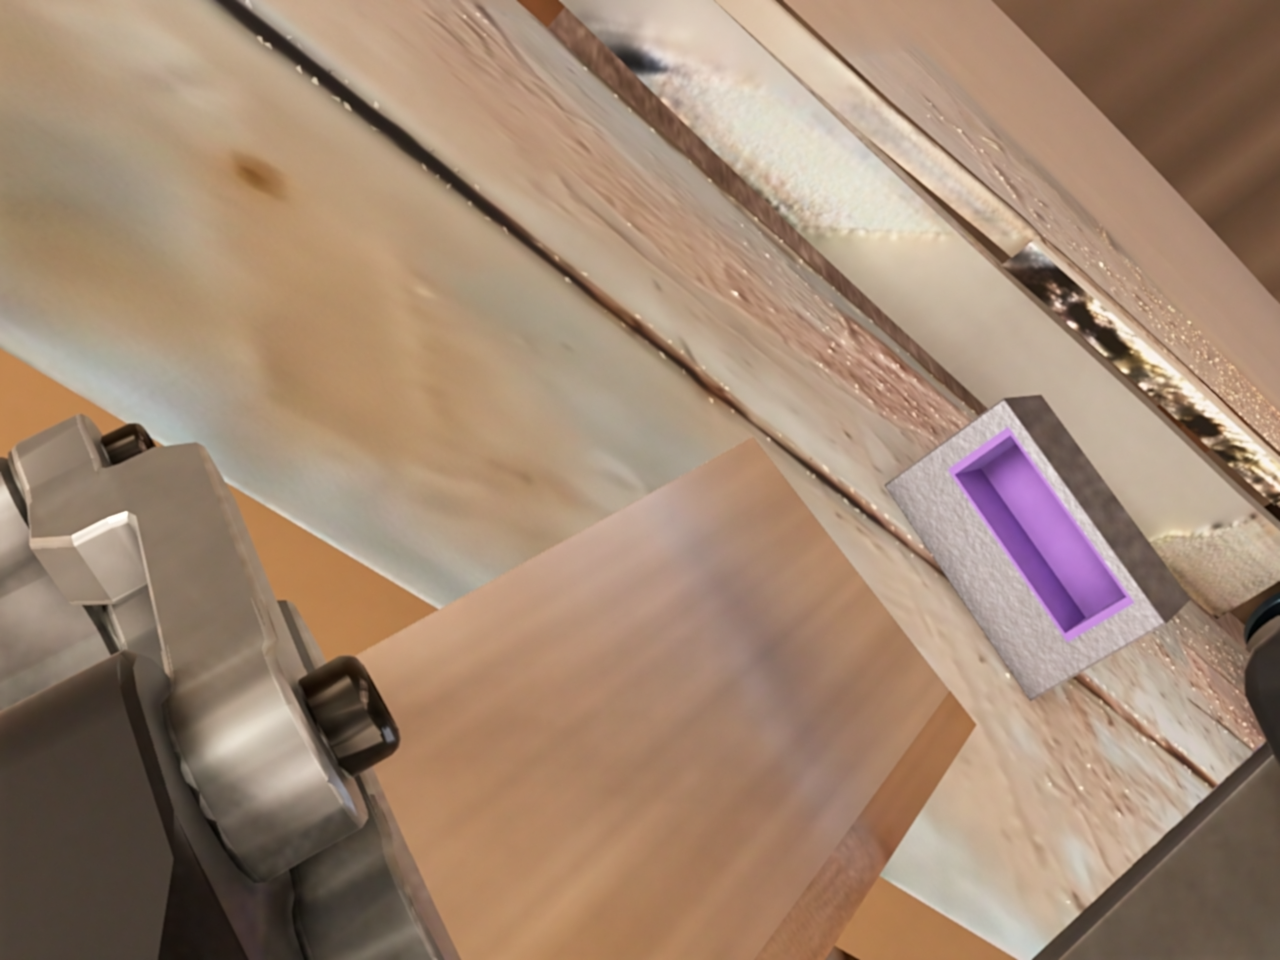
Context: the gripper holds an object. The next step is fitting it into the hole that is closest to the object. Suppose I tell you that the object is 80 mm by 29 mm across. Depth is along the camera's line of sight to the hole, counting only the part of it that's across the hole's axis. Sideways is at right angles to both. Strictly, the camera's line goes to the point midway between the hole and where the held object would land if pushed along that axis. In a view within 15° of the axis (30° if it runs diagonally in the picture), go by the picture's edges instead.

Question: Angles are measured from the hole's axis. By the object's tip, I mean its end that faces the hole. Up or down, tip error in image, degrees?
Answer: Up 10°
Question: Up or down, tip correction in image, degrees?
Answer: Down 10°
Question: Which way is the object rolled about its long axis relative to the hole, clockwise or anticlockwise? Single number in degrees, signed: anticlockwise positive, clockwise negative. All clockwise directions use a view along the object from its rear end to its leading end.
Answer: 0
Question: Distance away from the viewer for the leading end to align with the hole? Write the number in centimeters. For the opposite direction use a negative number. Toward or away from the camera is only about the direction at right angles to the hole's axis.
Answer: +2.51
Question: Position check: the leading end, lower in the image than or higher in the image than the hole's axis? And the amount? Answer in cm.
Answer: higher, 0.50 cm
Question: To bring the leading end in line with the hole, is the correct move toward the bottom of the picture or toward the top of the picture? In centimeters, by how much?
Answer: down, 0.50 cm
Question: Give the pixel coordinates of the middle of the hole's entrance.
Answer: [1037, 533]
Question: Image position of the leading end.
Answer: [817, 609]
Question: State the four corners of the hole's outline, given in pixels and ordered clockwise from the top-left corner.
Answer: [954, 474], [1010, 434], [1126, 597], [1065, 633]
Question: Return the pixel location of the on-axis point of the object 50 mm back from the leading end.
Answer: [718, 700]
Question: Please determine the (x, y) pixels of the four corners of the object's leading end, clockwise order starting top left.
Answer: [671, 505], [753, 435], [976, 724], [879, 779]
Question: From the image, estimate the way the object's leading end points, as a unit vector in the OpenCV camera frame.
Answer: [0.50, -0.27, 0.82]
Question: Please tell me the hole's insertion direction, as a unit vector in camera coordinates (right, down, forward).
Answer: [0.54, -0.08, 0.84]
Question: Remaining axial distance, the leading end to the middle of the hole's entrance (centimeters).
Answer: 26.53 cm
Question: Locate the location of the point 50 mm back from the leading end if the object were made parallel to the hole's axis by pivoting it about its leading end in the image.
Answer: [709, 654]
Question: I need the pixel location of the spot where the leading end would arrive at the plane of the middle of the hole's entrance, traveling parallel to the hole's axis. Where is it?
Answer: [1088, 498]
